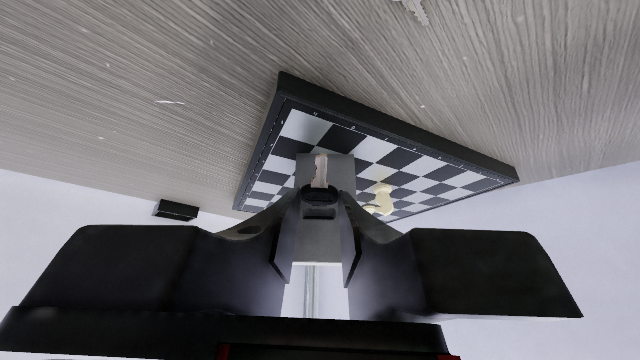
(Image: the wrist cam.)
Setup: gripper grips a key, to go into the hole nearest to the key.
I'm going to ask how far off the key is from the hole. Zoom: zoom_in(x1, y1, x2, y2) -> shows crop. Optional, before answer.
zoom_in(260, 140, 360, 240)
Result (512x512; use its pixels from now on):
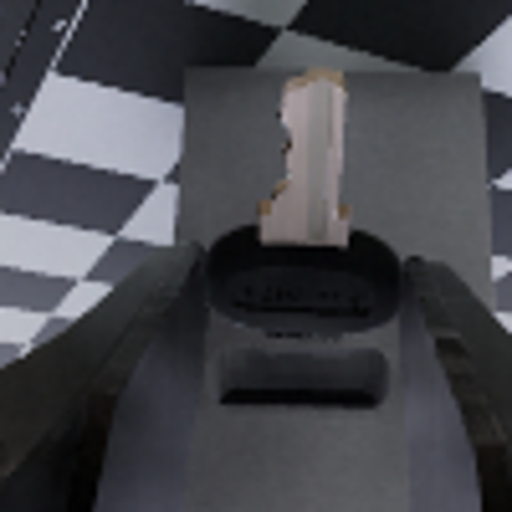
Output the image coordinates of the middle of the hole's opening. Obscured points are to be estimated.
(298,376)
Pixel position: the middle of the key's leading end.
(302,321)
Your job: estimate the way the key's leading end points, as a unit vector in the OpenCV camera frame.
[-0.01, 0.46, 0.89]
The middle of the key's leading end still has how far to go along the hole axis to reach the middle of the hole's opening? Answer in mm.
Can't tell exactly from this far: about 17 to 38 mm. A closer look would settle it.
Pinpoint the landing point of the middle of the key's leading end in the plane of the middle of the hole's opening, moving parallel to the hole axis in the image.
(301,386)
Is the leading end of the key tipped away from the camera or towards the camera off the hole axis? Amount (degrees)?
1.4° towards
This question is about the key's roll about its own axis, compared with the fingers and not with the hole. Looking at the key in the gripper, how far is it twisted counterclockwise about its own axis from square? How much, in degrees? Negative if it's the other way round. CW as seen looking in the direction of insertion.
-1.8
